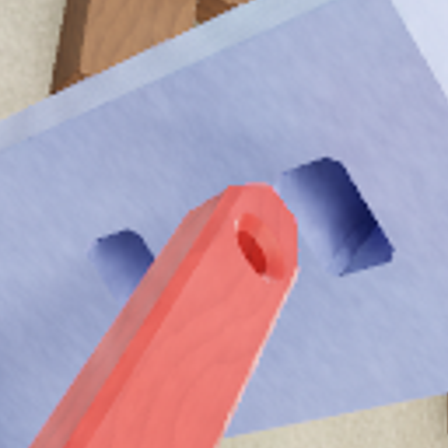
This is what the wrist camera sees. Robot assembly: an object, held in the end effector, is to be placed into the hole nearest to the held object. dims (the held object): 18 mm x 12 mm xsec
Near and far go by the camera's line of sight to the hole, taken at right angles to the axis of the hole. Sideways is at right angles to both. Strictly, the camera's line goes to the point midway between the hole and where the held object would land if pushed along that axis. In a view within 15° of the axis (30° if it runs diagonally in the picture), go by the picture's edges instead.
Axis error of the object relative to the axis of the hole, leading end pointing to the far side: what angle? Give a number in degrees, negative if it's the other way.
14

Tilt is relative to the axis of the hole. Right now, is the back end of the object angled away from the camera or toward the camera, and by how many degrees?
Toward the camera, 14 degrees

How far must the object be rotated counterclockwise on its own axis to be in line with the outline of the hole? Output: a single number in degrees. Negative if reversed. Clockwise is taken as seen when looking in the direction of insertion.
-6

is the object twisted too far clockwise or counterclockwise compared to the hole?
counterclockwise

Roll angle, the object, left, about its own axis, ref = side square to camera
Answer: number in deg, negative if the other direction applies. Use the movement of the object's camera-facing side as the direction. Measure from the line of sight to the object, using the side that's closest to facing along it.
-26
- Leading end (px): (258, 215)
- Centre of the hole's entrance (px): (332, 218)
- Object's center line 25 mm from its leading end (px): (215, 290)
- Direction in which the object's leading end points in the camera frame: [0.20, -0.37, 0.91]
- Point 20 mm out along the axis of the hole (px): (280, 284)
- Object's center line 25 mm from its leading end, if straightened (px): (181, 303)
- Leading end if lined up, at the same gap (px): (301, 257)
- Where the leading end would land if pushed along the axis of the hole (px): (291, 177)
